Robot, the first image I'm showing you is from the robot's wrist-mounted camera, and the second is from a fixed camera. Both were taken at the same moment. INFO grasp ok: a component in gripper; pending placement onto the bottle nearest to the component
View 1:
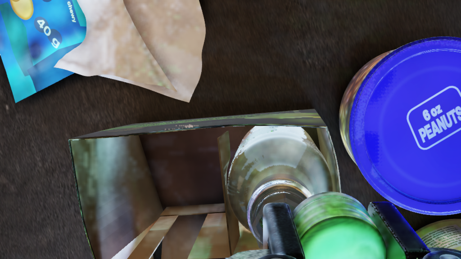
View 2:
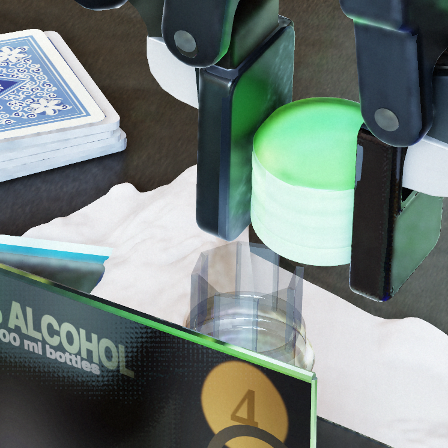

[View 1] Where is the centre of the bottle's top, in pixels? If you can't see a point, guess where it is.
(283, 228)
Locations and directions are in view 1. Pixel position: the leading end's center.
(328, 231)
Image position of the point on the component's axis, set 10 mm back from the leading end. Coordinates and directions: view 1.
(335, 246)
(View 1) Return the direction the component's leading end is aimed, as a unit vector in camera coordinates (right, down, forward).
[-0.01, -0.26, 0.97]
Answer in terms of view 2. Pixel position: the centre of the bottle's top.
(247, 271)
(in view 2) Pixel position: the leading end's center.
(323, 217)
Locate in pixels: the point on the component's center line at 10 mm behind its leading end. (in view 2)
(324, 175)
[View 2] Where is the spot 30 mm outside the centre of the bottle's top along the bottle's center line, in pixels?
(251, 127)
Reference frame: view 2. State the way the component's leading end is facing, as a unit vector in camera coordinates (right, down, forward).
[0.03, 0.76, 0.65]
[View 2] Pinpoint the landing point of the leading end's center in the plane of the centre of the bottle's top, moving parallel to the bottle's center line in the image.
(320, 284)
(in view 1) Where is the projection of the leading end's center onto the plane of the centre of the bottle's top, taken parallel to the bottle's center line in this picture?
(324, 219)
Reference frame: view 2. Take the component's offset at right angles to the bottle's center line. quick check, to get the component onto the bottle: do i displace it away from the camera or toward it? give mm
away from the camera, 3.4 mm
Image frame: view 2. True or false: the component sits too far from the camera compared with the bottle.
False
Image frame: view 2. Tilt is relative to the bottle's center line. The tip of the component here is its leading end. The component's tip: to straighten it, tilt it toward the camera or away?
Toward, by 10°.
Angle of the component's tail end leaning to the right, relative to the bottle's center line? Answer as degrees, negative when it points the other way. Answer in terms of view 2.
-1
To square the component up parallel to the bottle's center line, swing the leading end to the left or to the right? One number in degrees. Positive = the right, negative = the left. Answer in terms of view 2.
-1
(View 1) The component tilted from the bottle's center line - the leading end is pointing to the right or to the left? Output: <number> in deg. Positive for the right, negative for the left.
-2
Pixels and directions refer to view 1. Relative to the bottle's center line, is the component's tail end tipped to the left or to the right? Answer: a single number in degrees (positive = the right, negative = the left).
2
